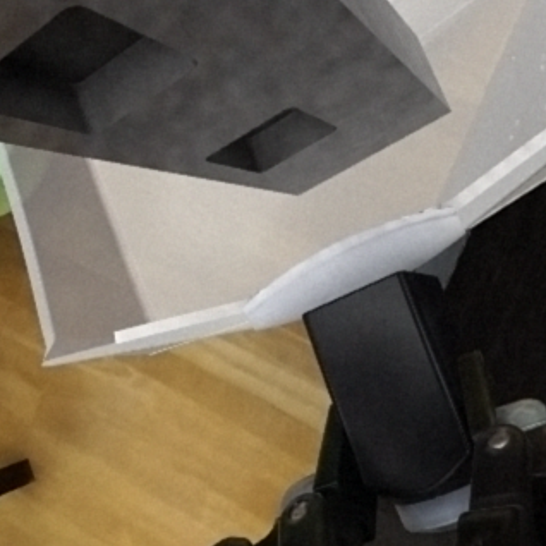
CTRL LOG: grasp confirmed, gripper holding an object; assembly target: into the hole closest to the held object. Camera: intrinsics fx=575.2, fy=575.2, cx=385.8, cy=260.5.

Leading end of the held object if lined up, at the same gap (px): [343, 309]
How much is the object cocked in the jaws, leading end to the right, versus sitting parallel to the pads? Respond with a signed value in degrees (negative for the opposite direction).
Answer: 1
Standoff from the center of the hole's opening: 62.4 mm
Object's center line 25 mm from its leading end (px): [400, 370]
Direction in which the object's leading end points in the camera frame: [-0.34, -0.92, 0.21]
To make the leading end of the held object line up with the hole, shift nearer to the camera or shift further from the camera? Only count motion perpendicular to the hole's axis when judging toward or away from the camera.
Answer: Further
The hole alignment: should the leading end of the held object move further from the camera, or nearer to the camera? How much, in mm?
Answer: 13.1 mm further
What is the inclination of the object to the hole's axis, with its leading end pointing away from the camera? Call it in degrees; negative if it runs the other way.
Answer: 5
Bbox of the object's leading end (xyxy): [297, 268, 439, 315]
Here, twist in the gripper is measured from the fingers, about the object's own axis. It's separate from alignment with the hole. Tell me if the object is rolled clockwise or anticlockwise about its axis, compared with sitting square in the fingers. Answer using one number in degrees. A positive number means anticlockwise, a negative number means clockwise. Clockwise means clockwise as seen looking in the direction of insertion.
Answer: 8
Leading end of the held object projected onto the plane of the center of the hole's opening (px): [298, 117]
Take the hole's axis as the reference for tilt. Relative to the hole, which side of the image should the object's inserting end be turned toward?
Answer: Left
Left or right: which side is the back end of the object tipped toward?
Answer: Left
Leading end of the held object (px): [372, 294]
